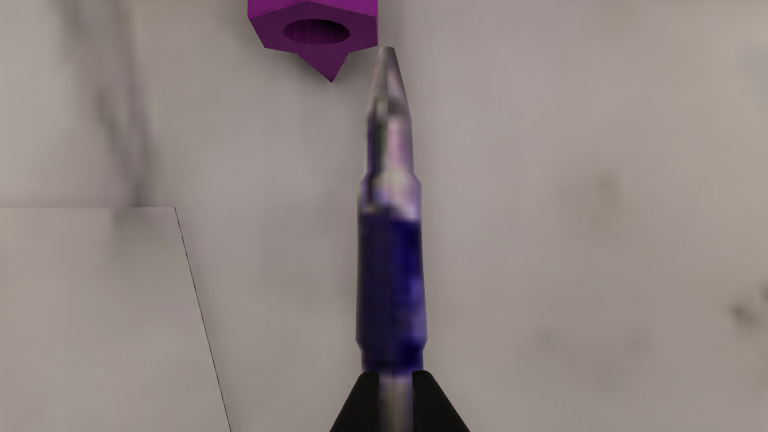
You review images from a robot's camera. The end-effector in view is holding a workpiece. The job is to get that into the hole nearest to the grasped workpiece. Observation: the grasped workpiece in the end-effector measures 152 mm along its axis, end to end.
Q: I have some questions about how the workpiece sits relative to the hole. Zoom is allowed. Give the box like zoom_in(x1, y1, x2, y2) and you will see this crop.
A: zoom_in(150, 0, 550, 400)
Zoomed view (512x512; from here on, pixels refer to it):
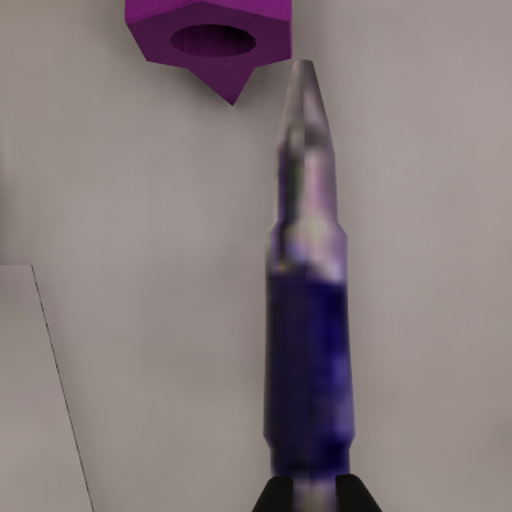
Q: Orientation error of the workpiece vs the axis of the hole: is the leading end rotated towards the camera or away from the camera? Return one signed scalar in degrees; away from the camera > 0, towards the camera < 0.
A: -1
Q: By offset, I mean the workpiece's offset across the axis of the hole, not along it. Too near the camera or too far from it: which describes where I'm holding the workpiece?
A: Too near the camera.
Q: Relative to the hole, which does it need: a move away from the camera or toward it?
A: away
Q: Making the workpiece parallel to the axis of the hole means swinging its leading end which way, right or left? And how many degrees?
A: right, 1°
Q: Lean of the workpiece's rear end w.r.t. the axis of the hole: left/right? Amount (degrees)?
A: right, 1°
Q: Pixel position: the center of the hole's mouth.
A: (213, 42)
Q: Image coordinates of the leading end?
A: (303, 62)
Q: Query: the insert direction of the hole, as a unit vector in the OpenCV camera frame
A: [-0.01, -0.99, 0.11]
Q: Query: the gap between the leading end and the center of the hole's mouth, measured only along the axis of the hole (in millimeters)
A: 5.5 mm
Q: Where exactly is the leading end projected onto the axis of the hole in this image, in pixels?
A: (213, 76)
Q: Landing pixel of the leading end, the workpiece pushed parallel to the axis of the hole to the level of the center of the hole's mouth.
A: (302, 26)
